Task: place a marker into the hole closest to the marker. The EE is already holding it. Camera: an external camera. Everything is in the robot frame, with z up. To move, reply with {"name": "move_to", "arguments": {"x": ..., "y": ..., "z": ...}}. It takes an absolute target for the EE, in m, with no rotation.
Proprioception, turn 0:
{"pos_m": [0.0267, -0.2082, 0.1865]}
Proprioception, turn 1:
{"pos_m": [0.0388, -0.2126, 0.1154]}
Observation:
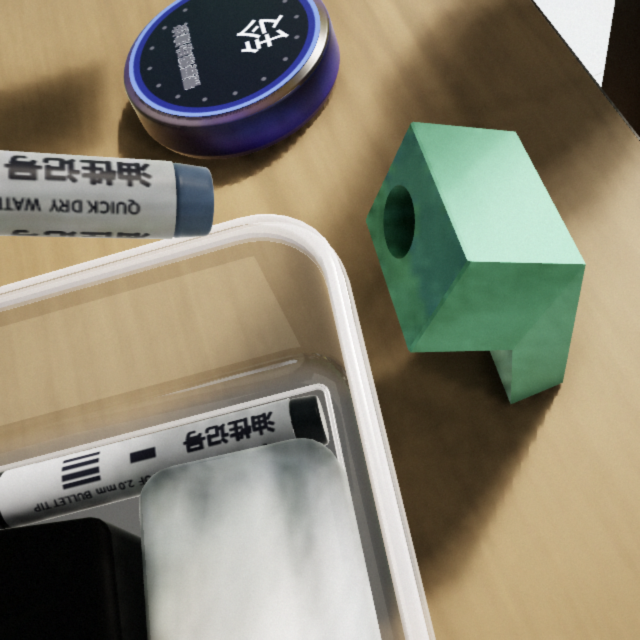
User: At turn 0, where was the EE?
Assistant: [0.0267, -0.2082, 0.1865]

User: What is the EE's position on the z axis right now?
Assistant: 0.1154 m

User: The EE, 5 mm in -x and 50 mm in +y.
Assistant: {"name": "move_to", "arguments": {"x": 0.0338, "y": -0.1626, "z": 0.1154}}
